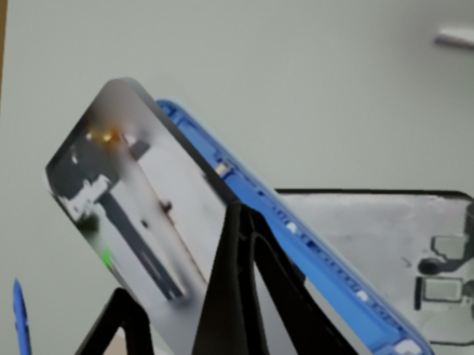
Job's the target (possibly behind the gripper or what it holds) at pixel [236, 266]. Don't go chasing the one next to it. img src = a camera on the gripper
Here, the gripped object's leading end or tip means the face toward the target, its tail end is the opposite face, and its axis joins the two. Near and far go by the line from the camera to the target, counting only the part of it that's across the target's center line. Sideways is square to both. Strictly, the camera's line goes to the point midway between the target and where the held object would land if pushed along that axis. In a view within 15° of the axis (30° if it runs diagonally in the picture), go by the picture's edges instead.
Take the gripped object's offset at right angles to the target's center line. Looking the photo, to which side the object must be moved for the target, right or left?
Right
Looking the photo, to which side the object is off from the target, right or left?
Left
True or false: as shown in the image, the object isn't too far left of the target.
False
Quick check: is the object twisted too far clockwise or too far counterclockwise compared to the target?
clockwise
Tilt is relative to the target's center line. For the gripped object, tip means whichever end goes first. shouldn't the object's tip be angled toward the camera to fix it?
no
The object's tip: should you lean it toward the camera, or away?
away
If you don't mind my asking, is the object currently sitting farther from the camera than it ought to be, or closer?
closer
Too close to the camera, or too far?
Too close.
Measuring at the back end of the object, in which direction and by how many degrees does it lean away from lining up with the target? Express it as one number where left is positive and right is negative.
+1.6°
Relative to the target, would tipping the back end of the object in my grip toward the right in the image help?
Yes
